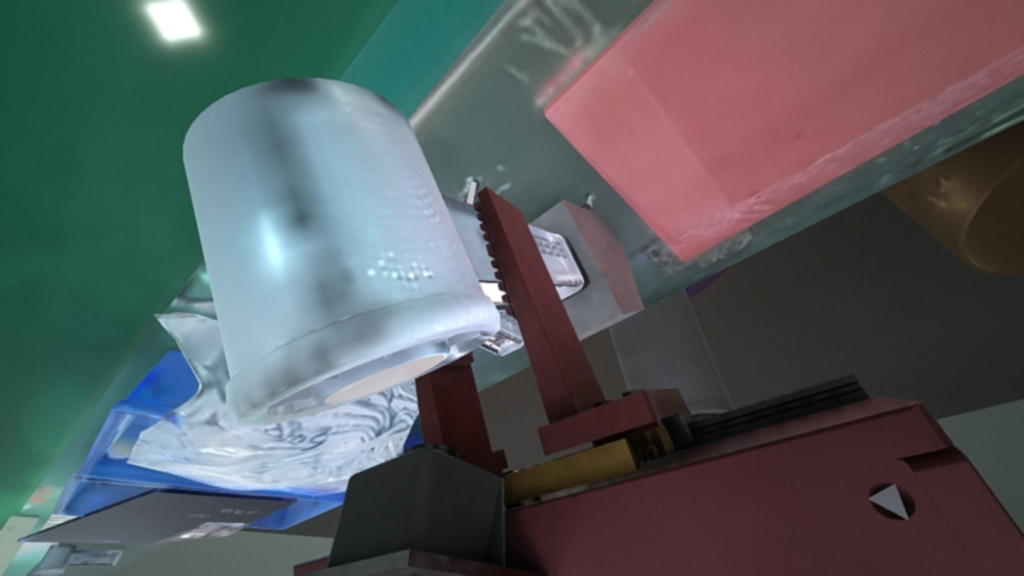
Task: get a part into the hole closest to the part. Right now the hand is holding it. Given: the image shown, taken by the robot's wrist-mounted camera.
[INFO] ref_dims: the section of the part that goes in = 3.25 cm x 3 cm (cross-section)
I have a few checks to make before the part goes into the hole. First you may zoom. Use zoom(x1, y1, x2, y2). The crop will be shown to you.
zoom(370, 100, 670, 400)
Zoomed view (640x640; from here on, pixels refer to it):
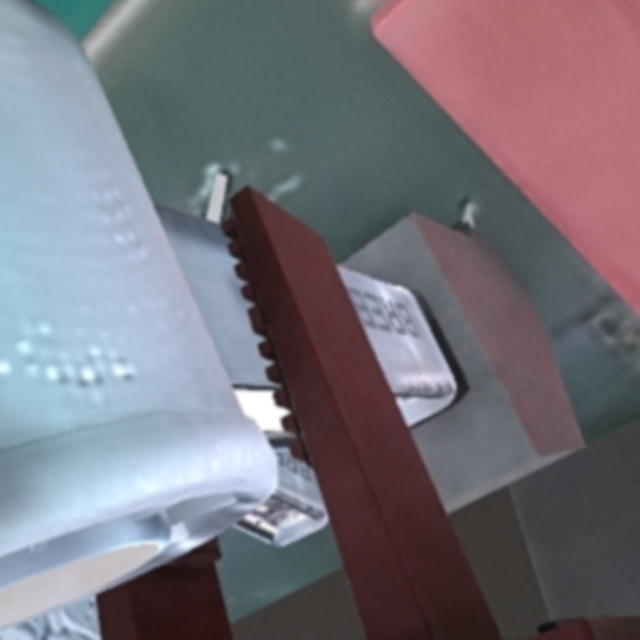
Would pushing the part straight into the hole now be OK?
No. Tilt the part's rear end 4° away from the viewer, pivoting on its leading end. Shift the part 2.3 mm away from the viewer. Then guide it straight in.
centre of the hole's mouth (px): (395, 365)
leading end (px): (383, 366)
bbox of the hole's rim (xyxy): [324, 279, 474, 449]
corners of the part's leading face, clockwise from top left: (309, 338), (406, 278), (465, 398), (360, 452)
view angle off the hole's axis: 26°
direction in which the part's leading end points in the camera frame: [0.48, 0.01, 0.88]
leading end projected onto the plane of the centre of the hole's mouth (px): (403, 367)
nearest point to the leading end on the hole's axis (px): (375, 364)
